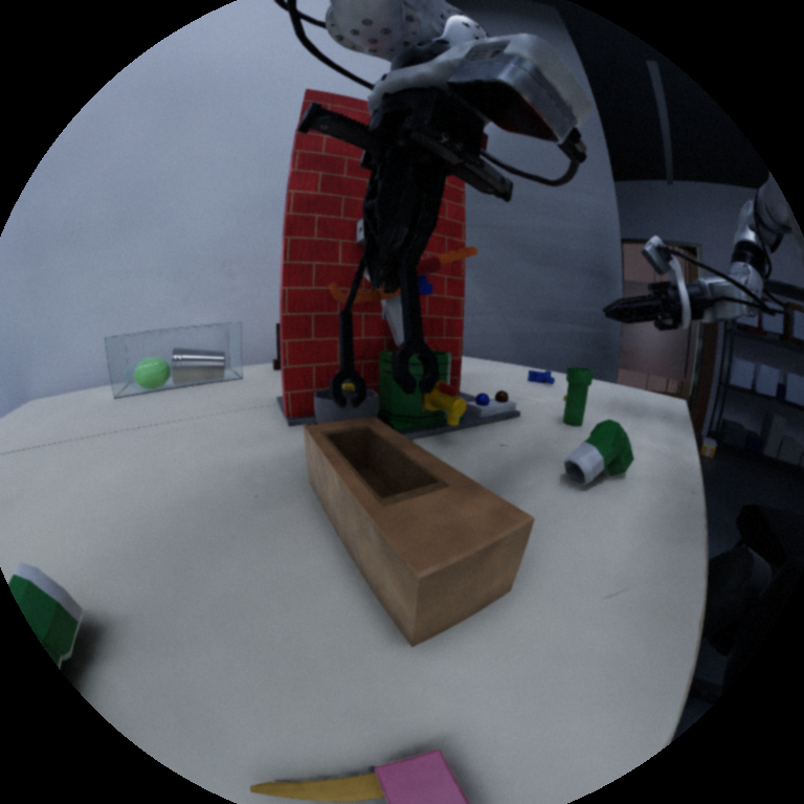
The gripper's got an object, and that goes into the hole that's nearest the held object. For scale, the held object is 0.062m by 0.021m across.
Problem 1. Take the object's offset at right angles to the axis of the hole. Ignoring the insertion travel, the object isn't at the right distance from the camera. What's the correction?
Bring it closer to the camera.
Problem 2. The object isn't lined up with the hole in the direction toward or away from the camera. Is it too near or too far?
Too far
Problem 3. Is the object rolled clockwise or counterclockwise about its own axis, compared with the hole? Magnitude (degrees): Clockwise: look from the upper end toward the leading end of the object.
counterclockwise, 8 deg
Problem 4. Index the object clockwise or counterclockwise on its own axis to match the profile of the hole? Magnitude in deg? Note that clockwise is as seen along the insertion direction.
clockwise, 8 deg
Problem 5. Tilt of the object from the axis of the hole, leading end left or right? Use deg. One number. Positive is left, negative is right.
-4
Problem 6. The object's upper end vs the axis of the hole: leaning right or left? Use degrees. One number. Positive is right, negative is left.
-4
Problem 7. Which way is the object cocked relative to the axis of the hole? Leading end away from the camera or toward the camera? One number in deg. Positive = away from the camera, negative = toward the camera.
-20
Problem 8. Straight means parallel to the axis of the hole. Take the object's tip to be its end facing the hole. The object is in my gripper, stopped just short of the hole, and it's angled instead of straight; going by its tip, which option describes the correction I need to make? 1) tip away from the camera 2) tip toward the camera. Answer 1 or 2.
1
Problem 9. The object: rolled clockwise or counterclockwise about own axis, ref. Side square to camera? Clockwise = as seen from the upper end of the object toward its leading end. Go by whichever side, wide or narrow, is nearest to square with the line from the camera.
counterclockwise
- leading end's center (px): (377, 402)
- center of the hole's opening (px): (372, 455)
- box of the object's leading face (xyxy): [337, 393, 433, 408]
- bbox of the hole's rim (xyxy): [325, 428, 439, 498]
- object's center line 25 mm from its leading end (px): (374, 350)
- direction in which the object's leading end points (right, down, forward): [0.07, 0.99, -0.09]
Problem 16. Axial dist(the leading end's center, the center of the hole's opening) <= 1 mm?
no
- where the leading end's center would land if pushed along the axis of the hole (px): (377, 441)
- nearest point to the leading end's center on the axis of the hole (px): (372, 412)
